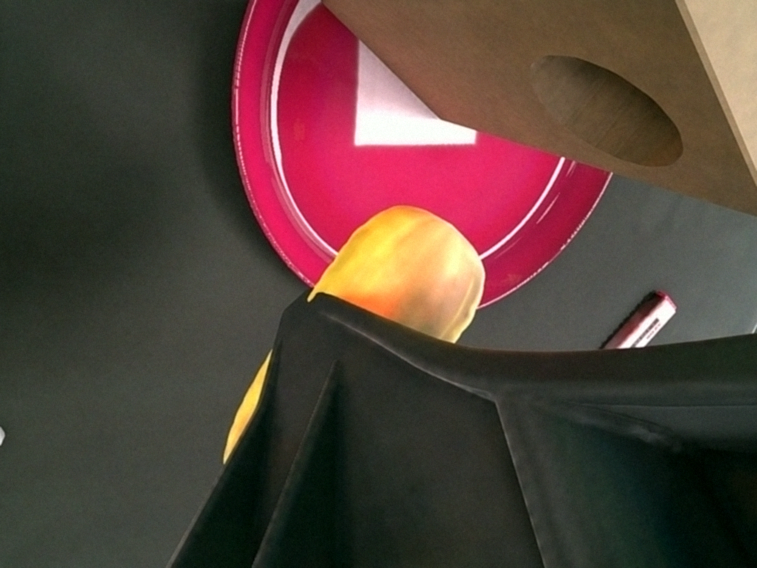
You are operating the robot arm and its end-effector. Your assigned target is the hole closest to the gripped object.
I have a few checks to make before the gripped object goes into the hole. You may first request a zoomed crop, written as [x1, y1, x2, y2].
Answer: [327, 0, 757, 430]
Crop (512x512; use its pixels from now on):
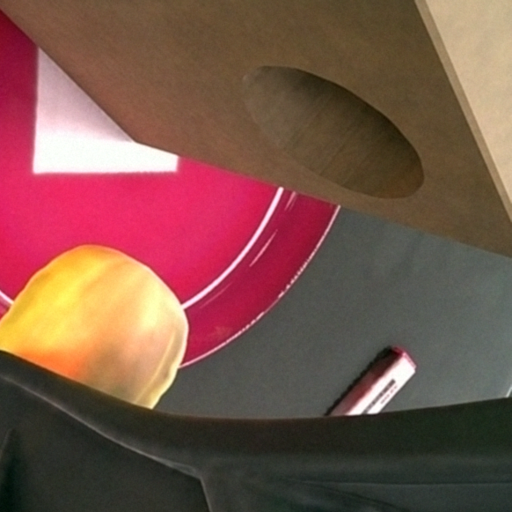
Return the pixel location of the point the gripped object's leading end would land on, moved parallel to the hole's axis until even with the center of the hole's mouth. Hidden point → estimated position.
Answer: (280, 93)
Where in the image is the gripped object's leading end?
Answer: (147, 267)
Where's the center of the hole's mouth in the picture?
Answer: (325, 136)
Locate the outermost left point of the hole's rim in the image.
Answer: (242, 79)
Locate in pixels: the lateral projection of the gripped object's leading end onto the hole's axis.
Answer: (193, 302)
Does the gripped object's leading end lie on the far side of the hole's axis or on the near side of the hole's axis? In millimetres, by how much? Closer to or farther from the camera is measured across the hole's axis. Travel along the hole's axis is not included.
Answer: 4.2 mm to the near side
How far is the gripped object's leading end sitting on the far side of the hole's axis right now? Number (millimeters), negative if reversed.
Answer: -4.2
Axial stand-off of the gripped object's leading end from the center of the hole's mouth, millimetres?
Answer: 38.5 mm
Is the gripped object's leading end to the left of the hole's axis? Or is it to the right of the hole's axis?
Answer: left
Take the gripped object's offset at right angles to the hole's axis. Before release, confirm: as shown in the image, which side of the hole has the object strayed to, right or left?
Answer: Left
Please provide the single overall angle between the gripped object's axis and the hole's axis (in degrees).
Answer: 0
